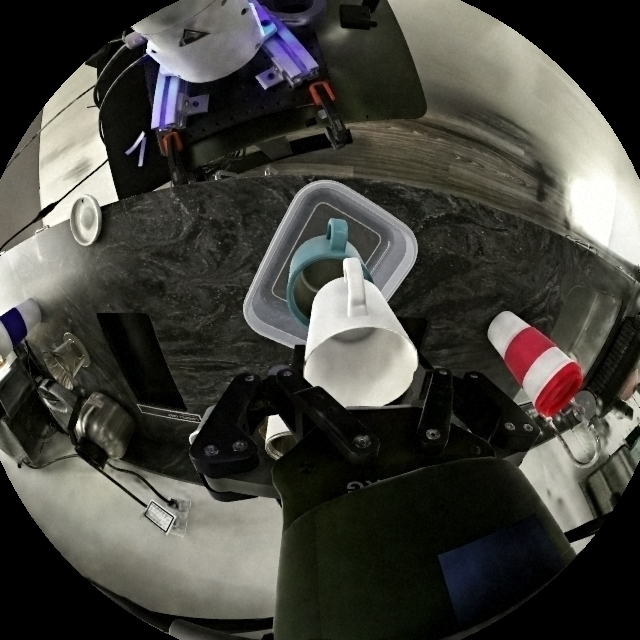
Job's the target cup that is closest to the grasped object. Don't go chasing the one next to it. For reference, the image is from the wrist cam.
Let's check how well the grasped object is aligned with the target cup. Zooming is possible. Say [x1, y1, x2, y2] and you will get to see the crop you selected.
[210, 210, 420, 420]
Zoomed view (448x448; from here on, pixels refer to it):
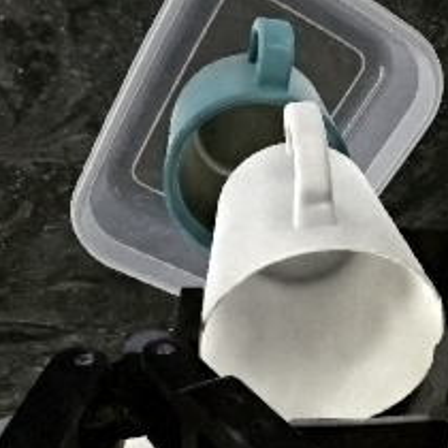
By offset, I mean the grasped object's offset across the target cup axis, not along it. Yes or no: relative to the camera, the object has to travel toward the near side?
Yes
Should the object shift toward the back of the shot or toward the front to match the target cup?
Toward the front
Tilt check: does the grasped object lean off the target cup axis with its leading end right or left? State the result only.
right
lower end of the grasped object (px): (295, 214)
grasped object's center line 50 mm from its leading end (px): (310, 286)
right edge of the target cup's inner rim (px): (344, 166)
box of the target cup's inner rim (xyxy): [170, 101, 344, 259]
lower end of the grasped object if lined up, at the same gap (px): (260, 196)
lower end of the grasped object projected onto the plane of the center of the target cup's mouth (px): (292, 203)
